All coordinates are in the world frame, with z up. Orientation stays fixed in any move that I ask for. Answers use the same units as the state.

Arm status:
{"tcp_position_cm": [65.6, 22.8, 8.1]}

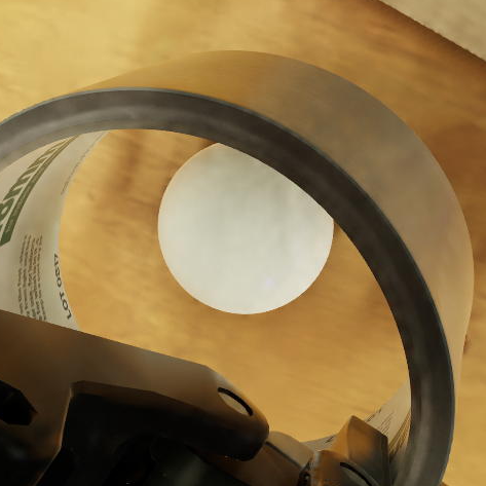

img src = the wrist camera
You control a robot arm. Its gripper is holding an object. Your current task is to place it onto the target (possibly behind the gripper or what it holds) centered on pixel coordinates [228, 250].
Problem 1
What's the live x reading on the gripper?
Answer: 65.6 cm
